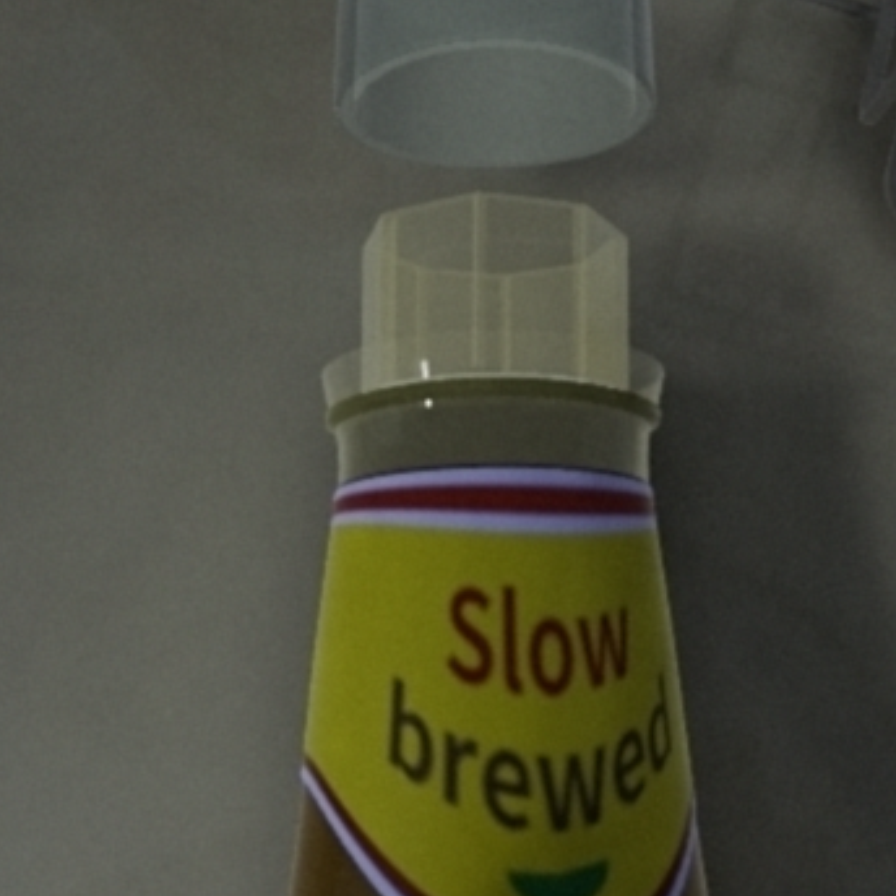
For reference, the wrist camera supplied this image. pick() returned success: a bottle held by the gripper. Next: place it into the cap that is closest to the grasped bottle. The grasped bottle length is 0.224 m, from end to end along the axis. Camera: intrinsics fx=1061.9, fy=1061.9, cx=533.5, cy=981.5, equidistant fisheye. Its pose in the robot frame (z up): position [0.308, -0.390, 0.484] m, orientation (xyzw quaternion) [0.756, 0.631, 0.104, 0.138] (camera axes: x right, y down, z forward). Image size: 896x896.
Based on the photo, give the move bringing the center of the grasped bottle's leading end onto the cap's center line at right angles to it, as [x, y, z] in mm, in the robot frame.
[0.1, 0.3, 2.9]
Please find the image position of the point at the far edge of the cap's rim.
[495, 163]
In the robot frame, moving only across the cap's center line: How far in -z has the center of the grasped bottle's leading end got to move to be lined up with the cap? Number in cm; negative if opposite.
-0.29
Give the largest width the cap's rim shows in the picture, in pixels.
280
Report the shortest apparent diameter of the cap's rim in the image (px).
114
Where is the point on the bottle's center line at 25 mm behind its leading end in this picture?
[494, 469]
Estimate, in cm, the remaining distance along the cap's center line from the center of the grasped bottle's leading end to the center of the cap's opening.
1.41 cm
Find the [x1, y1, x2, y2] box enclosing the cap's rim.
[355, 47, 635, 162]
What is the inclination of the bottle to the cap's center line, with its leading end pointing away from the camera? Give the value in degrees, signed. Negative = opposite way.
1
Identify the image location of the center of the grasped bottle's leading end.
[493, 239]
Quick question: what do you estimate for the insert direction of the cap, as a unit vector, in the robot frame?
[-0.99, 0.17, 0.00]
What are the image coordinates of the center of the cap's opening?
[494, 110]
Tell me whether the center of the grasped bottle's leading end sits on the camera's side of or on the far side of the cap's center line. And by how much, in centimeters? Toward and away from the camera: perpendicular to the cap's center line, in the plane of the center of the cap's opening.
0.29 cm to the far side
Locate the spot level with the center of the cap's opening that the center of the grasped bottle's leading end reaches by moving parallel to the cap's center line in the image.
[492, 122]
